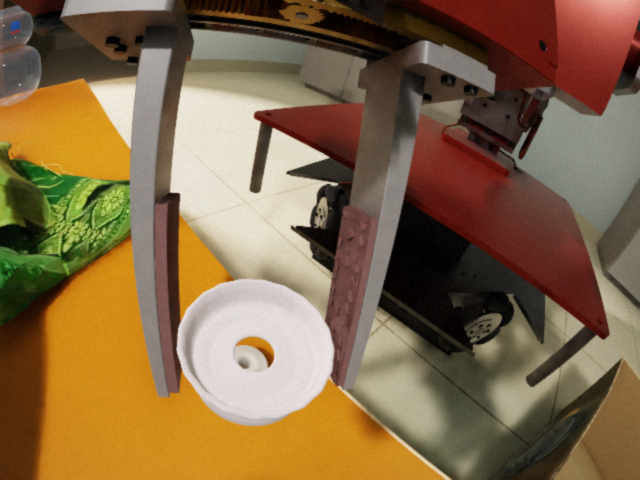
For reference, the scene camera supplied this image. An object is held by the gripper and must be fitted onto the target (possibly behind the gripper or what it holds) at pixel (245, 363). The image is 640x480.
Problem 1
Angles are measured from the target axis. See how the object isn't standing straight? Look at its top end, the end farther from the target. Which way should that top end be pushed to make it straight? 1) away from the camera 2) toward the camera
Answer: 1

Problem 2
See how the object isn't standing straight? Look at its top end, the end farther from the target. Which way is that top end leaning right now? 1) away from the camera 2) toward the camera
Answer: 2

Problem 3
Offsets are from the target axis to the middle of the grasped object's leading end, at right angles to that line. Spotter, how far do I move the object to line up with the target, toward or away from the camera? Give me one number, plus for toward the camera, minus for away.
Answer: -3.0 mm

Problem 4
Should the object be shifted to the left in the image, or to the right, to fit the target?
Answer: It should be shifted to the left.

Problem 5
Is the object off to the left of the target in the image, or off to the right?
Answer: It's off to the right.
